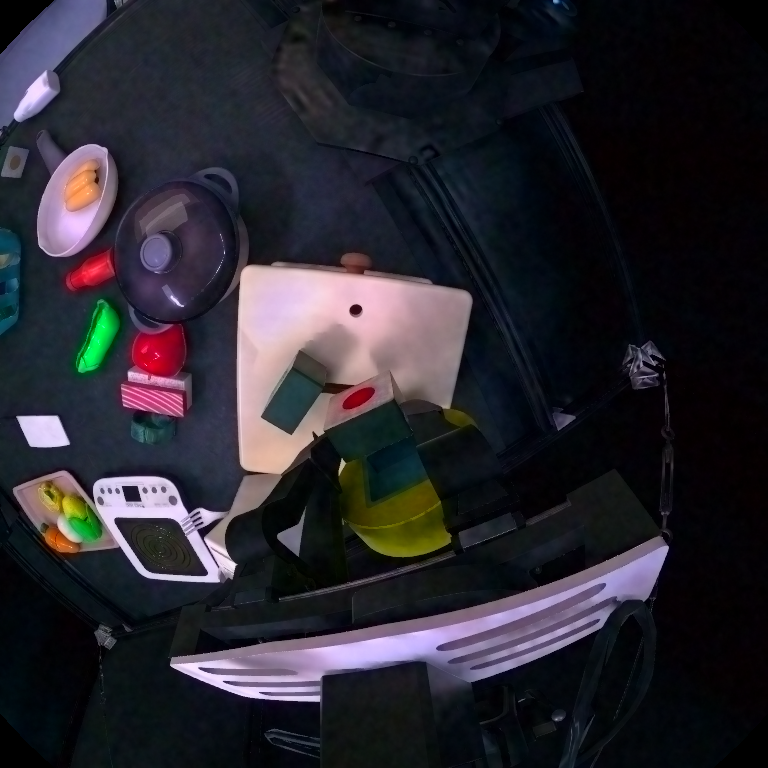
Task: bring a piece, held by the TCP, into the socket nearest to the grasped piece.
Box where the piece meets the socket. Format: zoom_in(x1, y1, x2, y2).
zoom_in(290, 350, 480, 540)
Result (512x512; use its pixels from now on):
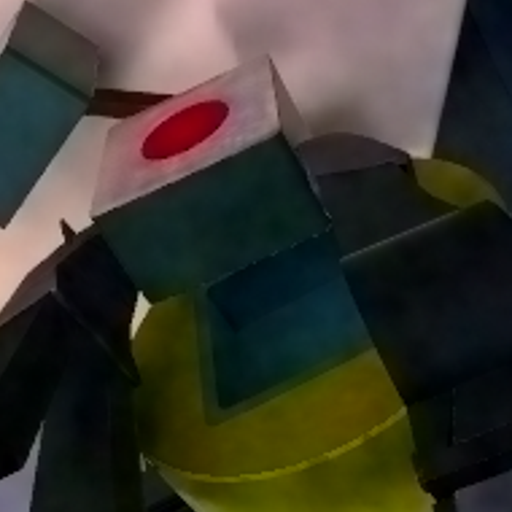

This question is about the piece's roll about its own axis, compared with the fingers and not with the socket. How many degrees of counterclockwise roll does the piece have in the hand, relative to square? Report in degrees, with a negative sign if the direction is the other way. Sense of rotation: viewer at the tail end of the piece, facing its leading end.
0.5

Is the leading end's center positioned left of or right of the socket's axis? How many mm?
Left, 1.7 mm

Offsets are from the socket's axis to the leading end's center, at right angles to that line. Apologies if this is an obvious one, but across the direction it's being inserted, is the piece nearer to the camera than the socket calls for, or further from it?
further

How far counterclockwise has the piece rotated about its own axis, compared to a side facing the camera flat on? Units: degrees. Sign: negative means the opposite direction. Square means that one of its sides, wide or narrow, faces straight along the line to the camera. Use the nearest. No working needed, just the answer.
-13.9

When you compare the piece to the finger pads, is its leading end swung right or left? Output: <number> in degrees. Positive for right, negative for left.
-0.7

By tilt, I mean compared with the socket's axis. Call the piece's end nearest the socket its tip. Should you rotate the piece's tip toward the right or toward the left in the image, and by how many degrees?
Toward the right, 3.2°

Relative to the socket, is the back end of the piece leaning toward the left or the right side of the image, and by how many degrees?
Toward the right side, 3.2 degrees

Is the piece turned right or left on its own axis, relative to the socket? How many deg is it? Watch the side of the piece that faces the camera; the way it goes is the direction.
Left, 3.9°

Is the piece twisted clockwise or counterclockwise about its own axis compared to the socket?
Clockwise
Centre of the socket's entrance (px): [302, 298]
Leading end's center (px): [236, 217]
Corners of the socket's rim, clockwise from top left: [205, 288], [372, 198], [422, 309], [219, 412]
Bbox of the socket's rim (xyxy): [205, 198, 422, 412]
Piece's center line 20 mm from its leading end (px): [187, 135]
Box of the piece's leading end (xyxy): [148, 136, 333, 309]
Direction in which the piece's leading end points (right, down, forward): [0.44, 0.82, 0.38]
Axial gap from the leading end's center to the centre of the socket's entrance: 13.6 mm
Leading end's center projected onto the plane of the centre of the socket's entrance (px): [269, 266]
